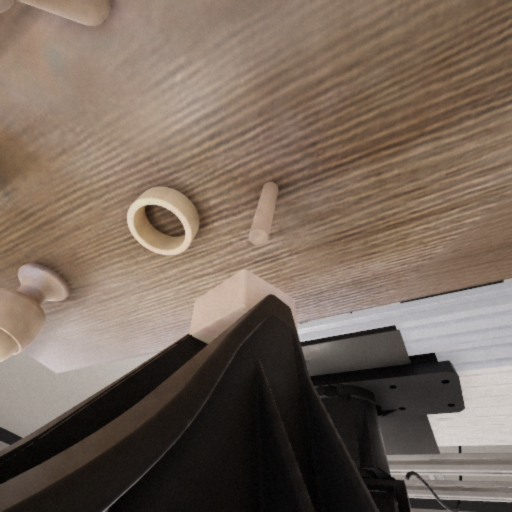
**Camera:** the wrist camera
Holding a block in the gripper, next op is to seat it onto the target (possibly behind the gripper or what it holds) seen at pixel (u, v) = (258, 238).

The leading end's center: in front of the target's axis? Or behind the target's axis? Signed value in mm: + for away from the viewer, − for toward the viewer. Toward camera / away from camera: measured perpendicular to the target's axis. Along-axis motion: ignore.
+15.4
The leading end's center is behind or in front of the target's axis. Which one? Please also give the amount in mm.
behind, 15.4 mm
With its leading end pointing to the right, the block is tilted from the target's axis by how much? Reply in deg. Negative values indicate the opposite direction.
-9
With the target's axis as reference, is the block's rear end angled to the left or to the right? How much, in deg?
right, 9°
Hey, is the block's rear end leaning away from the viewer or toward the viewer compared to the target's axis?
away
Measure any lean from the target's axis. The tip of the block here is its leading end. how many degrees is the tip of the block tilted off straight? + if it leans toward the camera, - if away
+8°
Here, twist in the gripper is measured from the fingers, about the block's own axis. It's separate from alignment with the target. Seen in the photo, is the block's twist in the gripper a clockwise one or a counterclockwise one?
It's a counterclockwise twist.
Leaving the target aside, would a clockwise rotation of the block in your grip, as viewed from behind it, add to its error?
No
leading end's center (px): x=244, y=300
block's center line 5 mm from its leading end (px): x=244, y=311
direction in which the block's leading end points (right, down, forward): [0.01, -0.74, 0.67]
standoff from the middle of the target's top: 22.6 mm
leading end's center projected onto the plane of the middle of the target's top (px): x=253, y=264
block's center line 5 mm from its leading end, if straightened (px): x=242, y=309
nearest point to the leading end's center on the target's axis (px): x=249, y=272
